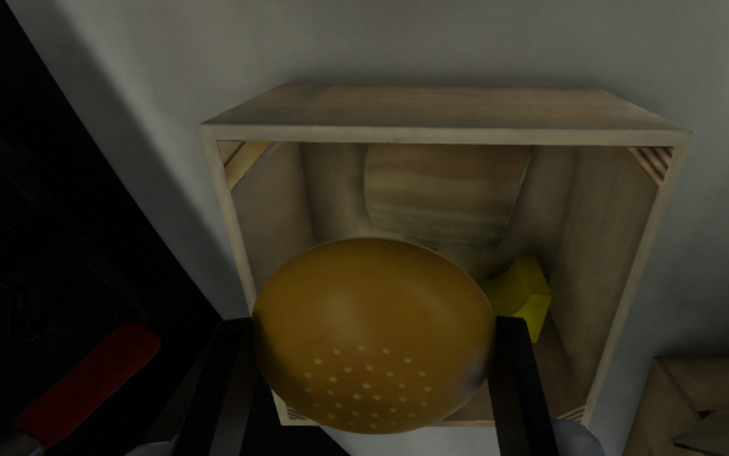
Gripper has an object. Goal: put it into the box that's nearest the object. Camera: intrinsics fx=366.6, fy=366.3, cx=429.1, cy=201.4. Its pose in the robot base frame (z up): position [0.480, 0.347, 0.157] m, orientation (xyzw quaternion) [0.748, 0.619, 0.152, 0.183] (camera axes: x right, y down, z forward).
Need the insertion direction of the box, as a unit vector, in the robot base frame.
[0.00, 0.00, -1.00]
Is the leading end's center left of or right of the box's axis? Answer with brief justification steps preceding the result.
Leading end at (377, 328), box at (439, 313)
Gap along the axis ≈ 12.4 mm
Pushed straight in, it lands at (382, 300)
Its miss has a component of 57.5 px left
Scale that way ≈ 2.92 px/mm
Offset = 57.5 / 2.92 = 19.7 mm
Answer: left
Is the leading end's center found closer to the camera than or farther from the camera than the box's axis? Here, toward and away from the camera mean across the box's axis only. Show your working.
Leading end at (377, 328), box at (439, 313)
Gap along the axis ≈ 12.4 mm
Pushed straight in, it lands at (382, 300)
Its miss has a component of 9.9 px closer to the camera
Scale that way ≈ 2.2 px/mm
Offset = 9.9 / 2.2 = 4.5 mm
Answer: closer
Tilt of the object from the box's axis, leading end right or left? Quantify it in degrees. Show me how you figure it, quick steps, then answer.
Leading end at (377, 328)
20 mm back along its center line: (367, 387)
If it were straight, that would be at (368, 387)
The difference has a component of 0.3 px left
At about 3.86 px/mm, that's 0.3 / 3.86 = 0.1 mm
Its tail end leans asin(0.1 / 20) = 0° that way
Answer: 0°
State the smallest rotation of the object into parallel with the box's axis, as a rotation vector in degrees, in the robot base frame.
[0, 0, 0]
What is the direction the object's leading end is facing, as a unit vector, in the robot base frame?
[0.00, 0.00, -1.00]
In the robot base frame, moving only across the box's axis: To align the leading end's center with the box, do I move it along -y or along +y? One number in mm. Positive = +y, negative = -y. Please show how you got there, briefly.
Move right ≈ 19.6 mm, along [0.26, 0.97, 0.00]
Move farther from the camera ≈ 4.5 mm, along [0.97, -0.26, 0.00]
y: 19.6 × 0.97 + 4.5 × -0.26 = 17.8 mm
Answer: +17.8
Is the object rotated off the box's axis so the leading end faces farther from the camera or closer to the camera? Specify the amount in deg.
0°
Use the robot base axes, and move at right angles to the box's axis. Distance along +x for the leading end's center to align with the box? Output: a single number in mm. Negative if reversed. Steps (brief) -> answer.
Move right ≈ 19.6 mm, along [0.26, 0.97, 0.00]
Move farther from the camera ≈ 4.5 mm, along [0.97, -0.26, 0.00]
x: 19.6 × 0.26 + 4.5 × 0.97 = 9.5 mm
Answer: +9.5
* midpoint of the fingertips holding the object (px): (378, 307)
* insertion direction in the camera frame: [0.00, -0.46, 0.89]
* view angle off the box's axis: 45°
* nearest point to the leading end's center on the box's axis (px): (439, 342)
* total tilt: 0°
